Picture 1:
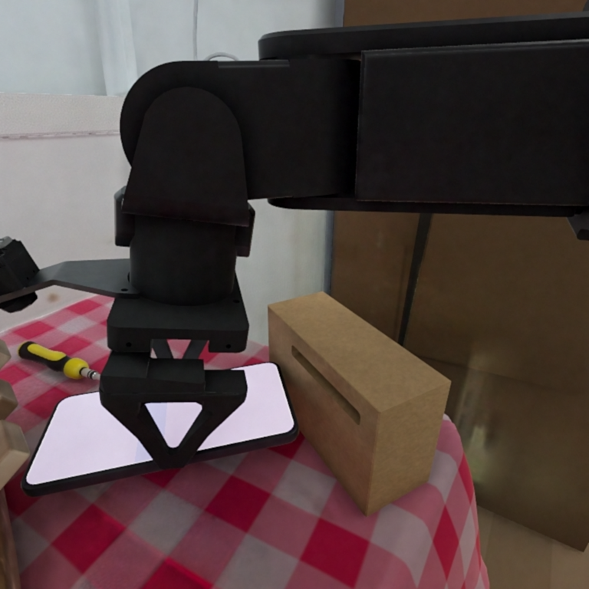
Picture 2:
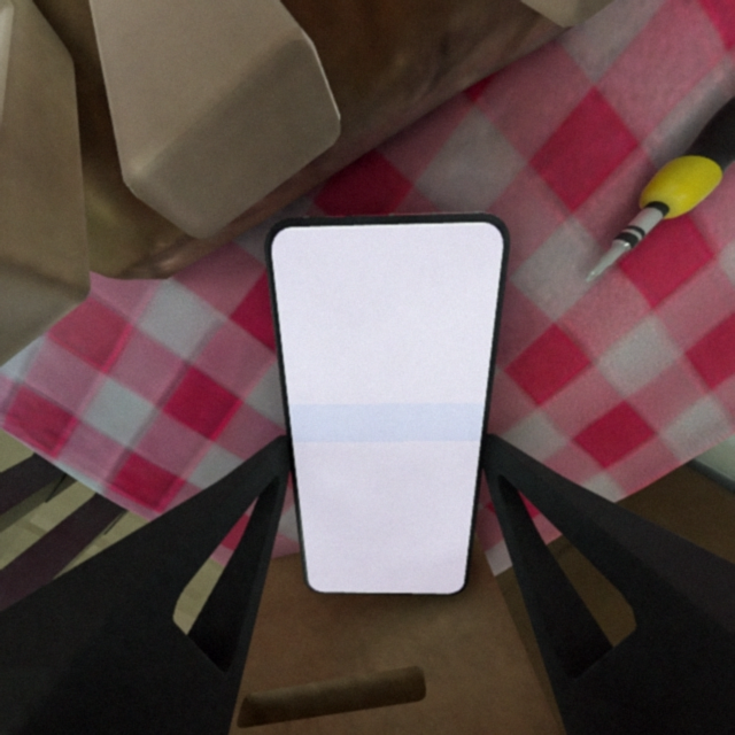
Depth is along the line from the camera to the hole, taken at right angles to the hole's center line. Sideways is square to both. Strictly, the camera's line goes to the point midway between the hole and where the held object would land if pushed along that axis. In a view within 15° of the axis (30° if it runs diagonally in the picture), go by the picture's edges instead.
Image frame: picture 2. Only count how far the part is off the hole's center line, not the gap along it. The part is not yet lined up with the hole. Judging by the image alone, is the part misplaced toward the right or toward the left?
Toward the right
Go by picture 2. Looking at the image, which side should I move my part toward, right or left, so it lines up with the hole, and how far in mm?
Left, 40.0 mm
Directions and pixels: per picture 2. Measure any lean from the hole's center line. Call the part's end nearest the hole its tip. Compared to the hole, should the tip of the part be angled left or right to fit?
Right.
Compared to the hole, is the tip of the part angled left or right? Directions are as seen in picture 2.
Left.
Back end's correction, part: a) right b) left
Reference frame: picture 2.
b
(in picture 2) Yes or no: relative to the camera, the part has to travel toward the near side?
Yes
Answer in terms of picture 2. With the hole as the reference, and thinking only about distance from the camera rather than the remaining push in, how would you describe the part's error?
Further from the camera than the target
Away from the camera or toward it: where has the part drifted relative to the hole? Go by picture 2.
Away from it
